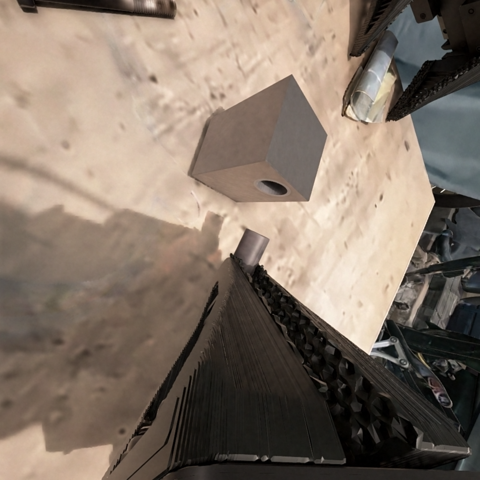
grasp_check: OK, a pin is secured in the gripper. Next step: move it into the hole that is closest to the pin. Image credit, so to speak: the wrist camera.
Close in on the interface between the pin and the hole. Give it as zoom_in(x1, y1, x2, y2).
zoom_in(190, 170, 350, 330)
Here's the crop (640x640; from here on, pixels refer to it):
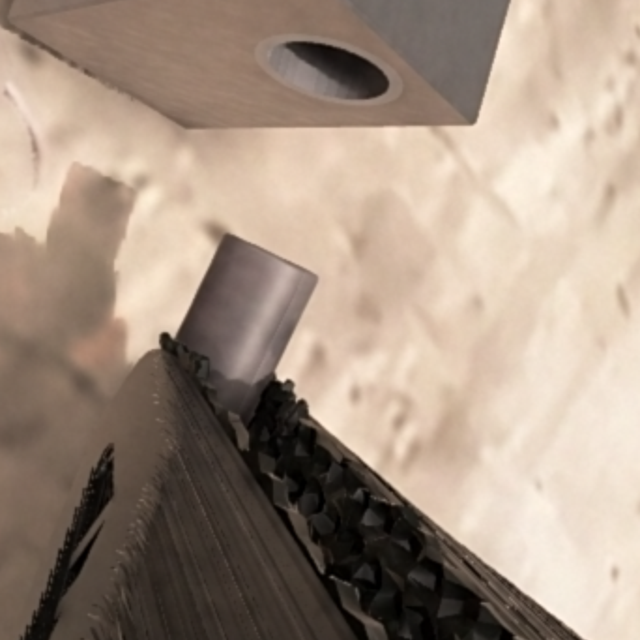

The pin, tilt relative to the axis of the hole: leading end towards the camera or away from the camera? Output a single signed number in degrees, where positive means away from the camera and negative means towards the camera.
-8.6

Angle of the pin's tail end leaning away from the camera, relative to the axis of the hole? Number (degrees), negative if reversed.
8.6

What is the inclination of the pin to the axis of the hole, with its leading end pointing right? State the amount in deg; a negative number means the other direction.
8.9

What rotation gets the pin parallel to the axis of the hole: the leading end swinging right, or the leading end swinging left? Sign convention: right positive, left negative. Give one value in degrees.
-8.9

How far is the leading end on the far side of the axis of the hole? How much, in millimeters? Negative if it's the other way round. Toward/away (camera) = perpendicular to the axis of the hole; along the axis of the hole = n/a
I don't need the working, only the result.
0.5

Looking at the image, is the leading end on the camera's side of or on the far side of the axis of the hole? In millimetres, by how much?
far side, 0.5 mm
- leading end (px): (272, 253)
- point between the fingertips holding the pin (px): (192, 400)
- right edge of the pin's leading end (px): (320, 276)
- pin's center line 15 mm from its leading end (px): (221, 360)
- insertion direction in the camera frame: [0.30, -0.95, 0.11]
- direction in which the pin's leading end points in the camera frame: [0.43, -0.90, -0.05]
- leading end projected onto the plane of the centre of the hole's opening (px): (327, 73)
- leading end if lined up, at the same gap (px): (272, 253)
